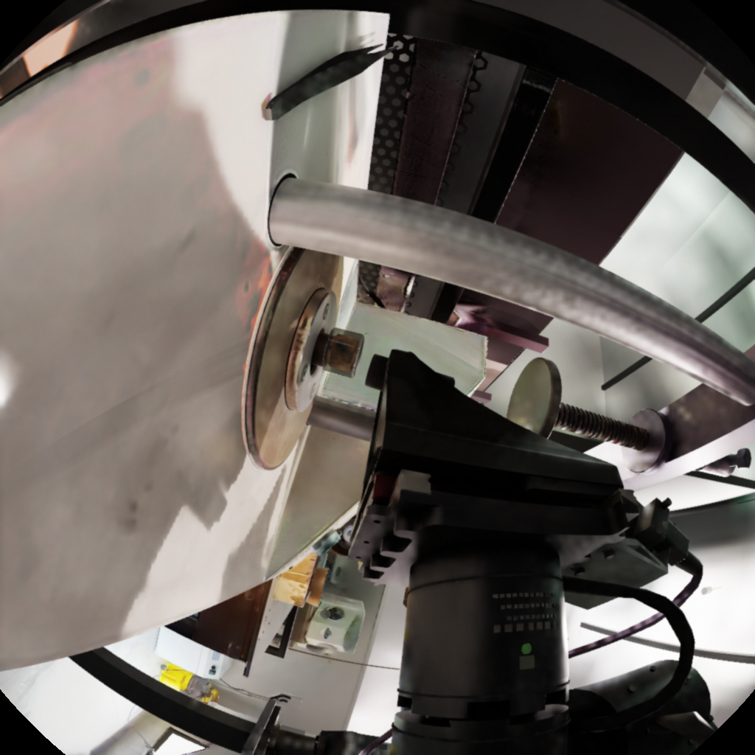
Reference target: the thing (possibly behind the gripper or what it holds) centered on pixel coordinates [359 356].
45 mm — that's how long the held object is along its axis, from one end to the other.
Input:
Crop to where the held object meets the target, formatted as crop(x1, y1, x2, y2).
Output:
crop(320, 320, 420, 420)
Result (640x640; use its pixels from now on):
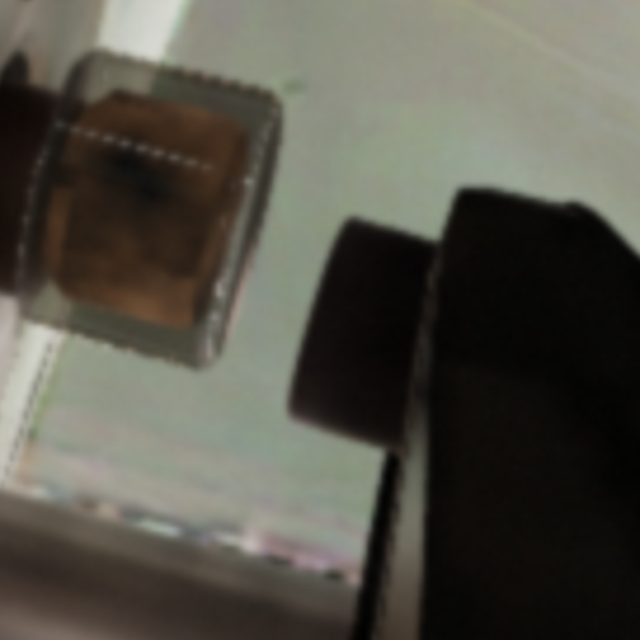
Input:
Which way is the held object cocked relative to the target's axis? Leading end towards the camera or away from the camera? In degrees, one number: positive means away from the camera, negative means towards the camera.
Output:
1
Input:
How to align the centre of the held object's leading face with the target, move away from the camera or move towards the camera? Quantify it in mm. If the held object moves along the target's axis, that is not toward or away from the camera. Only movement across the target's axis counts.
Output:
Unclear from this view: probably between 4.0 mm towards and 16.0 mm away. I'd look again from closer, or from another side.
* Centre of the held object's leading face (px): (315, 317)
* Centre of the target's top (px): (250, 234)
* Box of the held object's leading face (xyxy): [283, 215, 346, 419]
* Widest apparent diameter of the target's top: 284 px
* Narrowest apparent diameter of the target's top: 24 px
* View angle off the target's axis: 85°
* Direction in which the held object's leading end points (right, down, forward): [-0.96, -0.29, 0.04]
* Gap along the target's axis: 7.3 mm
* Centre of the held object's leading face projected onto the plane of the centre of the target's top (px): (230, 295)
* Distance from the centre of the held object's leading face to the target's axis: 6.4 mm
